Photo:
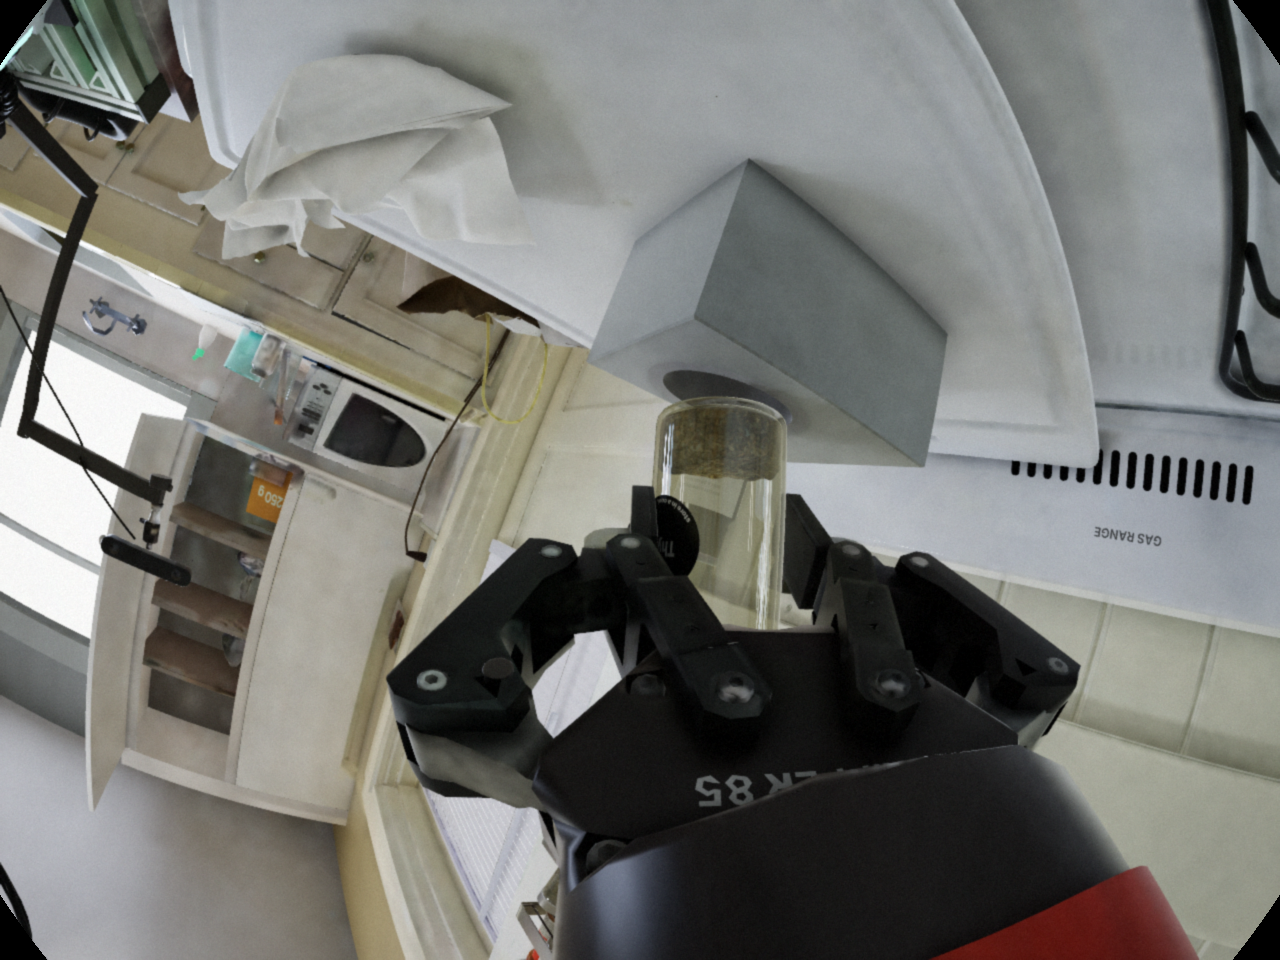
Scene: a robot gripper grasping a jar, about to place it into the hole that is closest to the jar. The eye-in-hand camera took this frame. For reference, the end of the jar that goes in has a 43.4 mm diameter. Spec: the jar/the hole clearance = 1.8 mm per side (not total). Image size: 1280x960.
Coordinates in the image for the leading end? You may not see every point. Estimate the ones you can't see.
[722, 413]

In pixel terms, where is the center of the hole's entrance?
[726, 400]

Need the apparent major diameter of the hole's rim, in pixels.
135

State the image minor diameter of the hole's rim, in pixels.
41

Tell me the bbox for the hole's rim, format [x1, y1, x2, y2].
[662, 370, 792, 427]

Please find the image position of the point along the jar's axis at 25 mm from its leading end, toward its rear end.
[719, 487]

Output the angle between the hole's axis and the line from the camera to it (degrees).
73

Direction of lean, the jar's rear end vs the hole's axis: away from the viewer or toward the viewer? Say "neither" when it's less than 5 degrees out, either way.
neither

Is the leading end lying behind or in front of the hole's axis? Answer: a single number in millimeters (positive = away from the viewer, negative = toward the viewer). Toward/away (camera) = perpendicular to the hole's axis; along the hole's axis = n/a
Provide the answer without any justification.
-6

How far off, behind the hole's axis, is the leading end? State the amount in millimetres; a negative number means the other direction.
-6

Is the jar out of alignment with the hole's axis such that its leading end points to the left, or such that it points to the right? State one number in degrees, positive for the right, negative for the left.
-15

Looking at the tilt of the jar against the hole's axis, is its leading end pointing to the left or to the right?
Left
